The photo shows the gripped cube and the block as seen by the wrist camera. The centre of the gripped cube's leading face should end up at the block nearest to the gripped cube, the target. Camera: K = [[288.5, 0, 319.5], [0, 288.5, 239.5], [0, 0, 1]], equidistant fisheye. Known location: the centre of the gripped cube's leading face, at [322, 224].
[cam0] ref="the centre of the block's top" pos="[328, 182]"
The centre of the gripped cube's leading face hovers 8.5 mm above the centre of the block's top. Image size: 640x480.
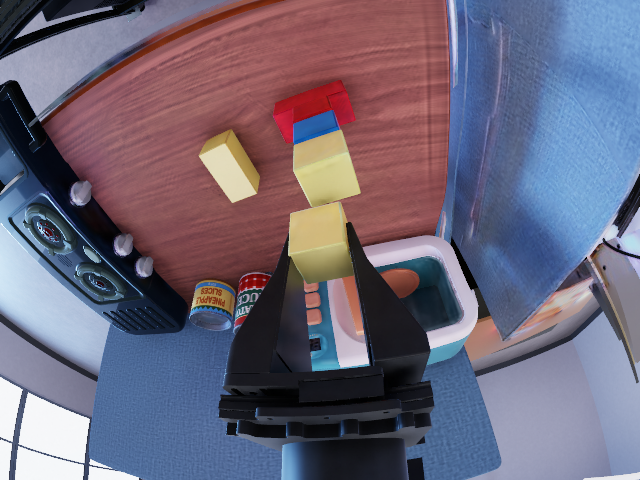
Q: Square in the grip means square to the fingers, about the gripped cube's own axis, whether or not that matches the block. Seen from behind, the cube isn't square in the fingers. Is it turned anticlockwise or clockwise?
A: anticlockwise
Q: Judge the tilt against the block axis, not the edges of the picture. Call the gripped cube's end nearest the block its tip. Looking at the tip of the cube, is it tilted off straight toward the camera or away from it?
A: Toward
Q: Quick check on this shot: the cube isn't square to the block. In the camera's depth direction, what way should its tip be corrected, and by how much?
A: Away from the camera, 2°
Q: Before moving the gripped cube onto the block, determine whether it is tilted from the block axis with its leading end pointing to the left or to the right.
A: Right
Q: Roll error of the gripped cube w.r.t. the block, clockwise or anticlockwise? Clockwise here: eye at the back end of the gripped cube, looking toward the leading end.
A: Clockwise
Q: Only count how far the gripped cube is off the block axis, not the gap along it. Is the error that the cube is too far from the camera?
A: Yes
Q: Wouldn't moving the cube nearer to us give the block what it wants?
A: Yes
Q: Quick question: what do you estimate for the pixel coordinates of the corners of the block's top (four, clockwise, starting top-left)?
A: [292, 170], [348, 151], [362, 193], [311, 209]
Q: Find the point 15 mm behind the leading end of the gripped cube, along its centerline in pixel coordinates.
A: [323, 244]
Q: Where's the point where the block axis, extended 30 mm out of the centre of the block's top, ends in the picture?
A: [334, 219]
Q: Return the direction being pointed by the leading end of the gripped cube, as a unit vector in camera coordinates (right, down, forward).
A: [-0.03, -0.76, 0.65]
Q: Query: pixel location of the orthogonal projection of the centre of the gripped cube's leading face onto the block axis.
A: [330, 191]
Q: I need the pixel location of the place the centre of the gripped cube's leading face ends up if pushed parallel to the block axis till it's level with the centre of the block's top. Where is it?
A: [321, 214]
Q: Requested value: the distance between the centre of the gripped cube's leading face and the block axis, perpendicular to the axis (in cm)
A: 2.38 cm
